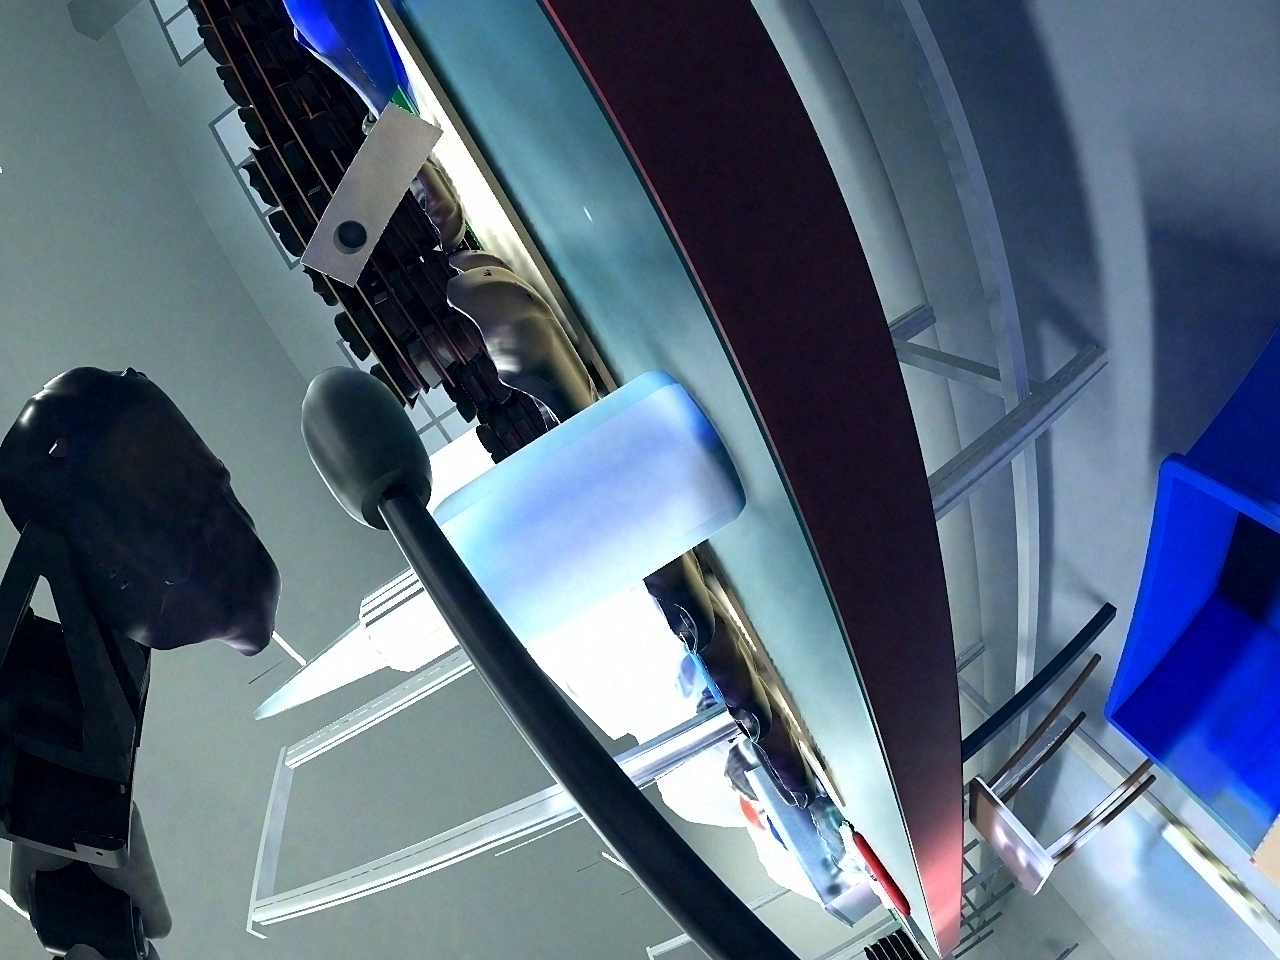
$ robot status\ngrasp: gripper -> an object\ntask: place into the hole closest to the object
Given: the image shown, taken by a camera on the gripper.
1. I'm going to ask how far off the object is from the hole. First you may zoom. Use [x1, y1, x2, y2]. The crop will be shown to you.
[0, 70, 610, 680]
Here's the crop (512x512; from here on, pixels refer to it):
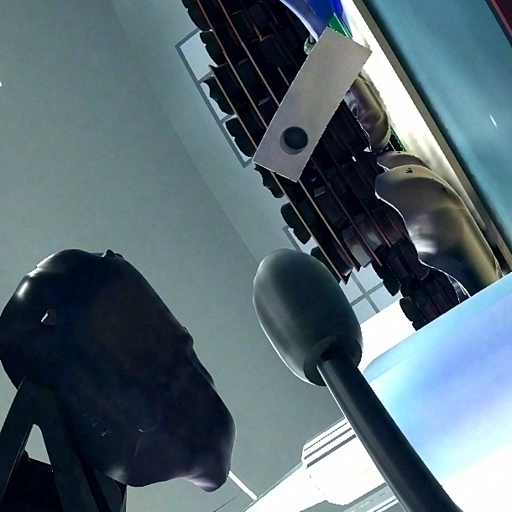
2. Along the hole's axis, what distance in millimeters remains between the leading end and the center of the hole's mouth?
Hard to tell from nearly end-on: roughly 162 to 190 mm. A side view would help.
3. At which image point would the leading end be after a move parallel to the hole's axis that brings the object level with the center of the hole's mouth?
(323, 136)
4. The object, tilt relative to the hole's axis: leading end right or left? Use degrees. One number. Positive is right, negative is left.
-17
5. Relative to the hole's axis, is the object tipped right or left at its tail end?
right
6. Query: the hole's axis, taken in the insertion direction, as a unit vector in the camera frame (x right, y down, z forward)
[-0.37, -0.53, 0.76]
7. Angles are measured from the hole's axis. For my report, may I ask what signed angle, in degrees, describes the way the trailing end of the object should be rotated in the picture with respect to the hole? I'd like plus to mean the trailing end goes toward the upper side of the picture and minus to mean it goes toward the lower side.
+10°
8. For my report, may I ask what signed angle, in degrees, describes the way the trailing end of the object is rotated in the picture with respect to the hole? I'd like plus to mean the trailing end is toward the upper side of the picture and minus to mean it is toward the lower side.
-10°
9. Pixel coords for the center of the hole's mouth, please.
(293, 140)
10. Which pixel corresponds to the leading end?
(281, 271)
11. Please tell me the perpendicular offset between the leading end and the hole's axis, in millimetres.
16.3
